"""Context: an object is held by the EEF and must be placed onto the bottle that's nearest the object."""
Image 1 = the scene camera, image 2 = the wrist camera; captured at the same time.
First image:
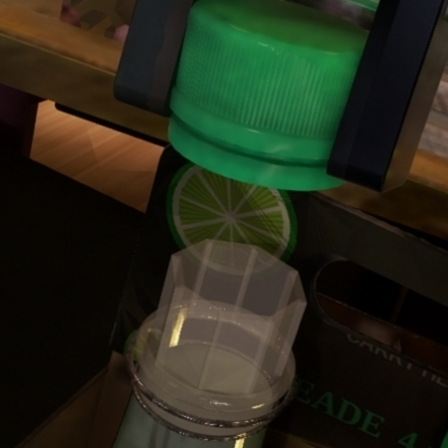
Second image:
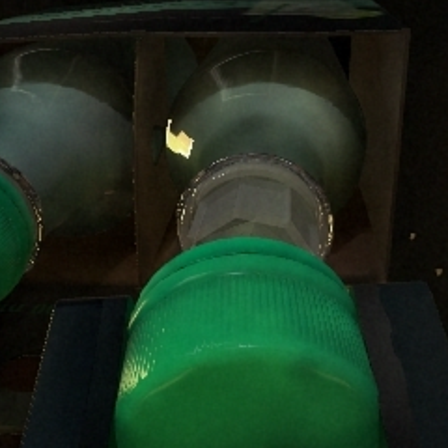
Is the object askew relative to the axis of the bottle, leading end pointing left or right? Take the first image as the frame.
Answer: right
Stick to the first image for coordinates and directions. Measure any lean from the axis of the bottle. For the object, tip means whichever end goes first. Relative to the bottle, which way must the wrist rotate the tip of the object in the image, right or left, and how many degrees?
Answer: Left, 3.7 degrees
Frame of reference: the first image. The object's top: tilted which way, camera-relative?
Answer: Away from the camera.
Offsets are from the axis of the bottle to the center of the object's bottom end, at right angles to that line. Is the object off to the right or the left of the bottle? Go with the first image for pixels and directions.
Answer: It's off to the left.
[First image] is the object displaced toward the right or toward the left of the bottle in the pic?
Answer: toward the left
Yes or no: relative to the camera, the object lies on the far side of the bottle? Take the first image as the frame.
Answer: No
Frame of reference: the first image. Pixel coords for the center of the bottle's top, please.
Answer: [239, 278]
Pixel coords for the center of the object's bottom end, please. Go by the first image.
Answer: [261, 152]
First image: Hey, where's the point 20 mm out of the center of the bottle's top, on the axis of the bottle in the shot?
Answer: [274, 163]
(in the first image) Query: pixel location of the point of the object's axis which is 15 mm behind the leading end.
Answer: [285, 44]
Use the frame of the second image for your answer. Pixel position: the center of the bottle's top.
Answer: [248, 274]
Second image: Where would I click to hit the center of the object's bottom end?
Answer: [244, 334]
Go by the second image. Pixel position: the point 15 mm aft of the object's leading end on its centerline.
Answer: [249, 434]
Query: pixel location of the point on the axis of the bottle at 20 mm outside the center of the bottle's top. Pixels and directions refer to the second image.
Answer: [238, 351]
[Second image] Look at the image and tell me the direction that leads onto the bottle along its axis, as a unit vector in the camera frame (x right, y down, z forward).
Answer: [0.09, -0.41, 0.91]
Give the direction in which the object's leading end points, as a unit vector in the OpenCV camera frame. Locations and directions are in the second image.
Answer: [-0.01, -0.49, 0.87]
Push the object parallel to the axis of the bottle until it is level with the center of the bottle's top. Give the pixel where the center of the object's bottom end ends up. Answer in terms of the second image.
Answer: [254, 248]
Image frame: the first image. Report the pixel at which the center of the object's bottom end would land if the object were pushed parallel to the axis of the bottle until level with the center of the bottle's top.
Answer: [221, 288]
